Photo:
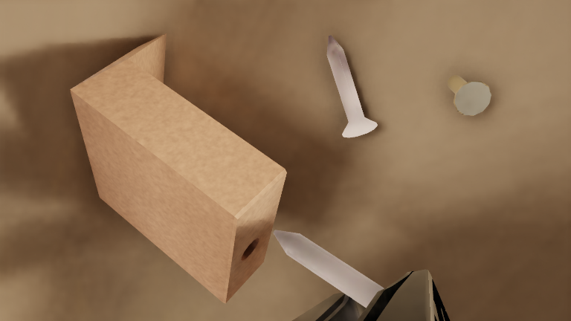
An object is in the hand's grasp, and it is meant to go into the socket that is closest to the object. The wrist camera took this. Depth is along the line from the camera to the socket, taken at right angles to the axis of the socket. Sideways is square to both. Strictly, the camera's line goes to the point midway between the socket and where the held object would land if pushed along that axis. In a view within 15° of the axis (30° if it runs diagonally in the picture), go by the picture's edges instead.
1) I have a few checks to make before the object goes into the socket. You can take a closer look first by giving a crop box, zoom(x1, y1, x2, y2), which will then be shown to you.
zoom(170, 101, 390, 321)
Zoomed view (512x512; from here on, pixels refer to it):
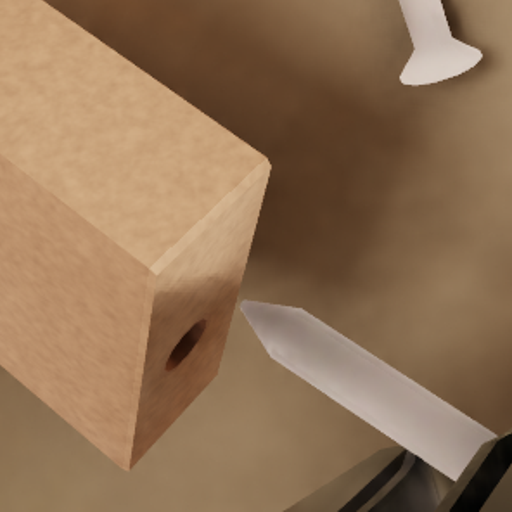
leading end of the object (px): (242, 303)
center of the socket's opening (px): (186, 345)
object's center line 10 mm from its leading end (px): (352, 376)
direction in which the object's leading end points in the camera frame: [-0.81, -0.48, 0.34]
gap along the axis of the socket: 2.3 mm
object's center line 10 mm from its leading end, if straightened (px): (348, 384)
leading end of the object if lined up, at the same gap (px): (208, 362)
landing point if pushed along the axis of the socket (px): (219, 286)
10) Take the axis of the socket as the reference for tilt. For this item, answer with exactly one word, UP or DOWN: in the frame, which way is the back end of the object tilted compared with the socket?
UP
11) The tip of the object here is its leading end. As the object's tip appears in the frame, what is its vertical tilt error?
Tip tilted down
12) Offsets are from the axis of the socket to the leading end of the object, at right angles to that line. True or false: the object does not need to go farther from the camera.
False
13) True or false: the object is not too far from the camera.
True
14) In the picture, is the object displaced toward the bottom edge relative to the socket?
No
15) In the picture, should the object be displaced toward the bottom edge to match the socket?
Yes
